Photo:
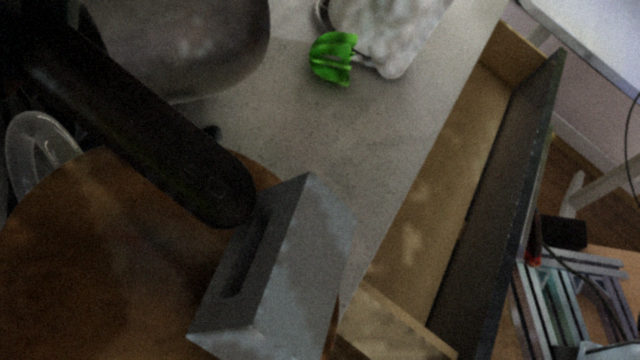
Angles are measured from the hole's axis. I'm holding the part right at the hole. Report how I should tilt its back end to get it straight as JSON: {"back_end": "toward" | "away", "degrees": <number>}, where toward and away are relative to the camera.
{"back_end": "toward", "degrees": 3.4}
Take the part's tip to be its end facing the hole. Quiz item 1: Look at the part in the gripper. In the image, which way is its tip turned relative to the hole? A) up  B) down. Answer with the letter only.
A
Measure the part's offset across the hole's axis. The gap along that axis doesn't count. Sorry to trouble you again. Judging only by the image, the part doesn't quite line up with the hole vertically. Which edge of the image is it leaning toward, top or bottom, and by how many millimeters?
Top, 8.9 mm
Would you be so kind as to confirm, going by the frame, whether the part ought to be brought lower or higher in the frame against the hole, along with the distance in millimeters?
Lower, 8.9 mm
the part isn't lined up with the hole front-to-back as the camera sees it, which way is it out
back, away from the camera
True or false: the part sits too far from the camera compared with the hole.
True
